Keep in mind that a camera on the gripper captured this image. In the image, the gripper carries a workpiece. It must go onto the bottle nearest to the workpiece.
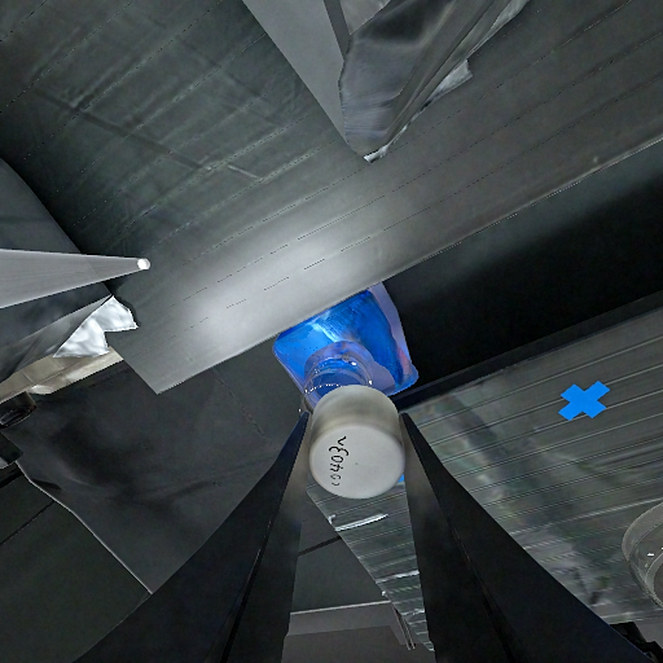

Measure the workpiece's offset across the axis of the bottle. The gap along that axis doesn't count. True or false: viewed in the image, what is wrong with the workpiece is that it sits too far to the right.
True
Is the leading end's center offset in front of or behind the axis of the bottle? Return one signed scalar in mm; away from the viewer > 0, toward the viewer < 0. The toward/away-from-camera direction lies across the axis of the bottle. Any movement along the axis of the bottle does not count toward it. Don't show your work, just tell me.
-1.5
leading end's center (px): [355, 422]
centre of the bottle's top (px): [331, 412]
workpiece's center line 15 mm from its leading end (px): [355, 444]
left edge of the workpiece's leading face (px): [312, 418]
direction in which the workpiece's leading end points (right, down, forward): [0.05, -0.35, 0.94]
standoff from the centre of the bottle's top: 6.9 mm
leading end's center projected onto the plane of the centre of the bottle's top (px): [355, 413]
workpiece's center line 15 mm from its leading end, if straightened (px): [353, 445]
